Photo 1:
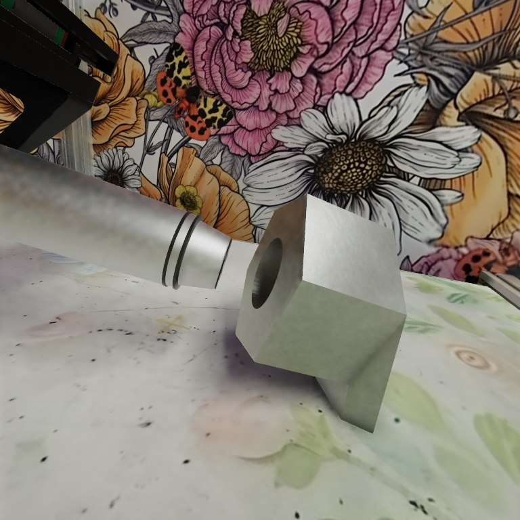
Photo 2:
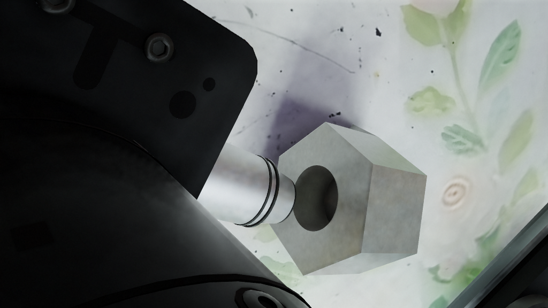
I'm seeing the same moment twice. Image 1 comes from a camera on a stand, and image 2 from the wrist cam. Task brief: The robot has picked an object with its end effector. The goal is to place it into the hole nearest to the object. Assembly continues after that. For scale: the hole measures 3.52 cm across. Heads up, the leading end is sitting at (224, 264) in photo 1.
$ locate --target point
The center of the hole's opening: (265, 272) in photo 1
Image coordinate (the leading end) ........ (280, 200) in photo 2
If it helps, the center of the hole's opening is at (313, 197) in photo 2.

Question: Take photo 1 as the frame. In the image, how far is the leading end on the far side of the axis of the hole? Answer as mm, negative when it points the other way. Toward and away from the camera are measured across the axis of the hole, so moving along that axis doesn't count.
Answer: -3.3

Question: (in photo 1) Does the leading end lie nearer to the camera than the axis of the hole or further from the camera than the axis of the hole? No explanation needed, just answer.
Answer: Nearer

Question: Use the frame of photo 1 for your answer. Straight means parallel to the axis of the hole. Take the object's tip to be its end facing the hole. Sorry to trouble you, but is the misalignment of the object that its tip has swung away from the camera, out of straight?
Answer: No
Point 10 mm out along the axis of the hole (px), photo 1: (246, 266)
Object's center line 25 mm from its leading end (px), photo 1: (170, 246)
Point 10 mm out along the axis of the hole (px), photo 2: (299, 196)
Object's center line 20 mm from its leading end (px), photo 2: (249, 190)
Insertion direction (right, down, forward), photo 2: [0.79, 0.15, 0.60]
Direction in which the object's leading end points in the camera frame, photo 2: [0.75, 0.31, 0.59]
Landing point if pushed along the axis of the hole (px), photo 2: (310, 203)
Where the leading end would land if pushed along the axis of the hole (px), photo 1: (266, 277)

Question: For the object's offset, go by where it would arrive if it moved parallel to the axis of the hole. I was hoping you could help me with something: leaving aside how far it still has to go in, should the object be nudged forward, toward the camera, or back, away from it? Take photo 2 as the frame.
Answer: forward

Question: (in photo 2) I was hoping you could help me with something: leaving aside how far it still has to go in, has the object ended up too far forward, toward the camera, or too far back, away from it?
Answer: back
